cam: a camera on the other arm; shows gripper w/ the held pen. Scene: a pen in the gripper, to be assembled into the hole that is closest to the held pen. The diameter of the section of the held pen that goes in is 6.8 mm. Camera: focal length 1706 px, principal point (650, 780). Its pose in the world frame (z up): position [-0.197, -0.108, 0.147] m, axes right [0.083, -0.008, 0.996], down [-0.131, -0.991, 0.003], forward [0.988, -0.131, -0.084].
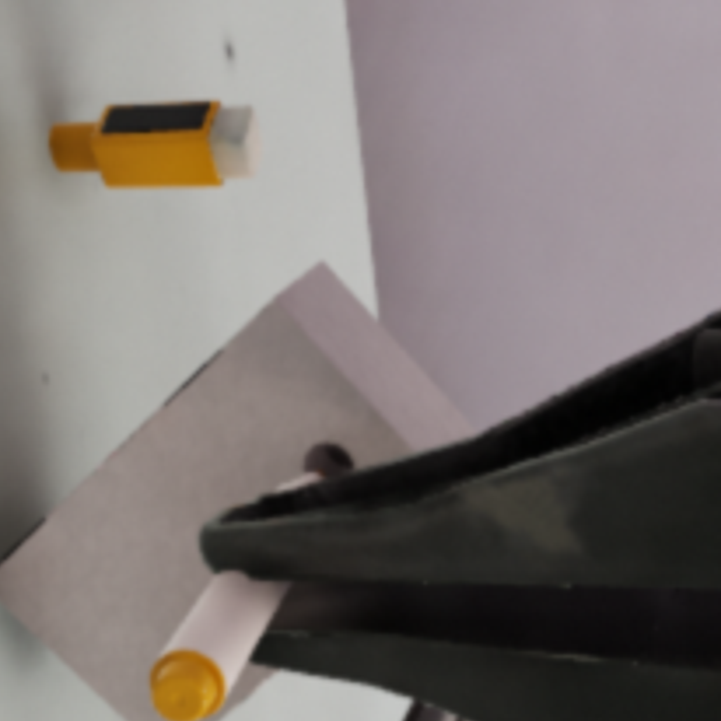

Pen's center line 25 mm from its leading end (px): (288, 525)
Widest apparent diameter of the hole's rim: 54 px
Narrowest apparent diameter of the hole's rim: 48 px
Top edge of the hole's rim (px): (326, 442)
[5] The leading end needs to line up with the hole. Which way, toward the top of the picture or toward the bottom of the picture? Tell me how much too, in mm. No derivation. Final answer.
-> Down, 2.0 mm
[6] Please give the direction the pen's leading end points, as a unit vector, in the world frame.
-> [0.94, 0.34, -0.06]
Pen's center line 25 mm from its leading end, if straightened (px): (279, 525)
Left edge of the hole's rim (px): (303, 467)
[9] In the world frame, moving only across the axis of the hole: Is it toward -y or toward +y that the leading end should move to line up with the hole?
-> -y
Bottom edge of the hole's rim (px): (331, 493)
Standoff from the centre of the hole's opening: 10.2 mm
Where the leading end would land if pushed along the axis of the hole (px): (334, 457)
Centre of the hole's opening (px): (328, 468)
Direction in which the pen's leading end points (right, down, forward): [0.02, -0.46, 0.89]
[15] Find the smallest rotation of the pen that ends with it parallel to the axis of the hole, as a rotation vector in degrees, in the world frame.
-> [1, -3, 0]
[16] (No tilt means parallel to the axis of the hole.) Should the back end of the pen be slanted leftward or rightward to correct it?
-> It should be slanted leftward.
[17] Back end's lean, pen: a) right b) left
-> a
